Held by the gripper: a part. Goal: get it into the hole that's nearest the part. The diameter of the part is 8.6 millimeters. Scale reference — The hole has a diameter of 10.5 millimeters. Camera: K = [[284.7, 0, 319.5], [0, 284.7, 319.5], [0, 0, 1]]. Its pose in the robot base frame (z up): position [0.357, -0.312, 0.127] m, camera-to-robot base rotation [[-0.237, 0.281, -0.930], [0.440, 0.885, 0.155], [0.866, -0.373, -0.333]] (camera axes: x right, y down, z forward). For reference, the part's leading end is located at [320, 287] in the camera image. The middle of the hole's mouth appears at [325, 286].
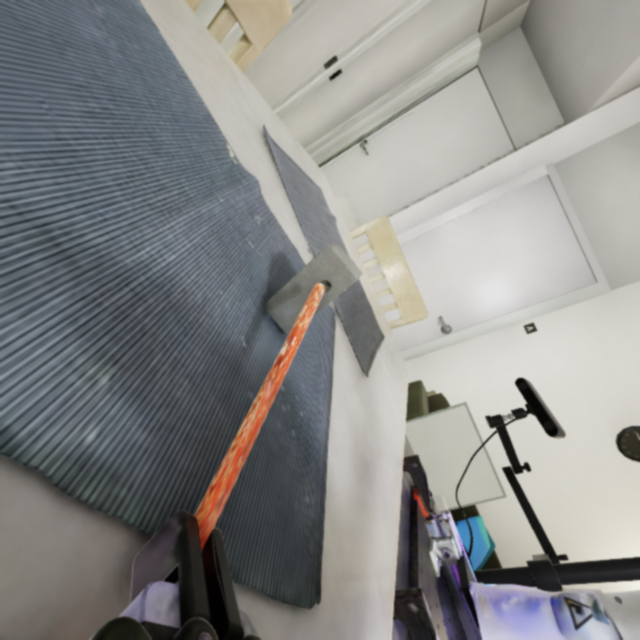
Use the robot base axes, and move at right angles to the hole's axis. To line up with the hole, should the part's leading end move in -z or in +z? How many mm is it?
-z, 2.5 mm
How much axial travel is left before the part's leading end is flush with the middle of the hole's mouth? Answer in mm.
Unclear at this size: about 19 to 43 mm. A closer look would settle it.
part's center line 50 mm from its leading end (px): [297, 333]
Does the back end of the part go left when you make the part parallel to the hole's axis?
no
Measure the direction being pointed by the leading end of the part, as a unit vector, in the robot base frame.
[-0.90, -0.34, 0.25]
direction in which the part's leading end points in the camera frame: [0.28, -0.65, 0.70]
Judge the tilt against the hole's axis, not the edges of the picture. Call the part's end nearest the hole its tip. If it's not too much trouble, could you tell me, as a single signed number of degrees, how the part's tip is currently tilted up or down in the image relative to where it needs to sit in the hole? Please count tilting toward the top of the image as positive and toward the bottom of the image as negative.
+25°
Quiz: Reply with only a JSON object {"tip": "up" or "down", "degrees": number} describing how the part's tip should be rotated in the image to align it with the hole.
{"tip": "down", "degrees": 25}
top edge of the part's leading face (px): [319, 282]
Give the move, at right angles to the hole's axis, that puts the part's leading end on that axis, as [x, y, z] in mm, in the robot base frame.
[0.0, 2.0, -2.5]
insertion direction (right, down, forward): [0.24, -0.28, 0.93]
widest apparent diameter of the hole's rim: 13 px
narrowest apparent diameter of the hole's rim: 12 px
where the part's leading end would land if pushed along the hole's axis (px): [326, 282]
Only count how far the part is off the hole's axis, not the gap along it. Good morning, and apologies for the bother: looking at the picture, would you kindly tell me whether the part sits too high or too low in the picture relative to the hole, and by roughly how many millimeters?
Too high, by 2.9 mm
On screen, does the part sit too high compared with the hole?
Yes
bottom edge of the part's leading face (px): [320, 292]
